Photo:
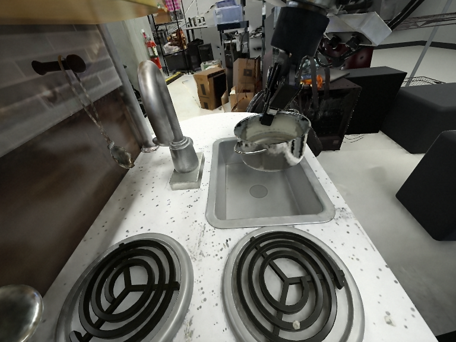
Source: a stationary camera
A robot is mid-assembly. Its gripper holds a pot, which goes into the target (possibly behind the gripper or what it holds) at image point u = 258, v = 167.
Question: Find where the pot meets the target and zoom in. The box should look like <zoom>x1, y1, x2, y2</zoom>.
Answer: <zoom>160, 40, 390, 270</zoom>
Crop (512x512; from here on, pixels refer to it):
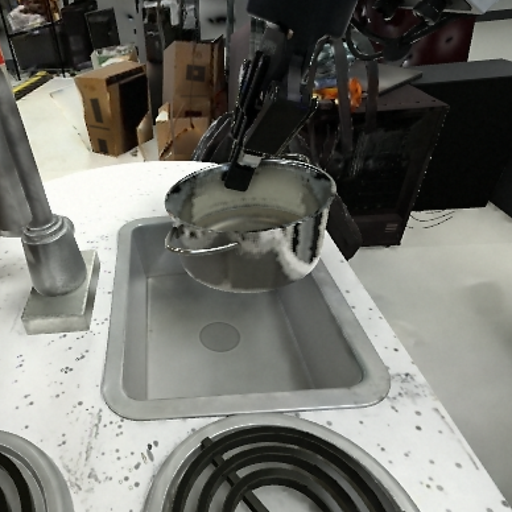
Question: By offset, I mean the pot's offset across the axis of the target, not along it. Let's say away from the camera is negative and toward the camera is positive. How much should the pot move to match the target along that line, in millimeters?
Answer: +24.6 mm
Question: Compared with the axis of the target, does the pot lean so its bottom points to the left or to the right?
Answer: right
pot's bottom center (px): (247, 255)
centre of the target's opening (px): (219, 283)
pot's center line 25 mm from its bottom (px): (246, 230)
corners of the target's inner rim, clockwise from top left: (132, 225), (279, 212), (371, 385), (121, 401)
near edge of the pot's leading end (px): (247, 293)
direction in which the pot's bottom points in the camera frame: [0.17, 0.78, 0.61]
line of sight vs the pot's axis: 56.0°
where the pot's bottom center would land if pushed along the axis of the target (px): (246, 267)
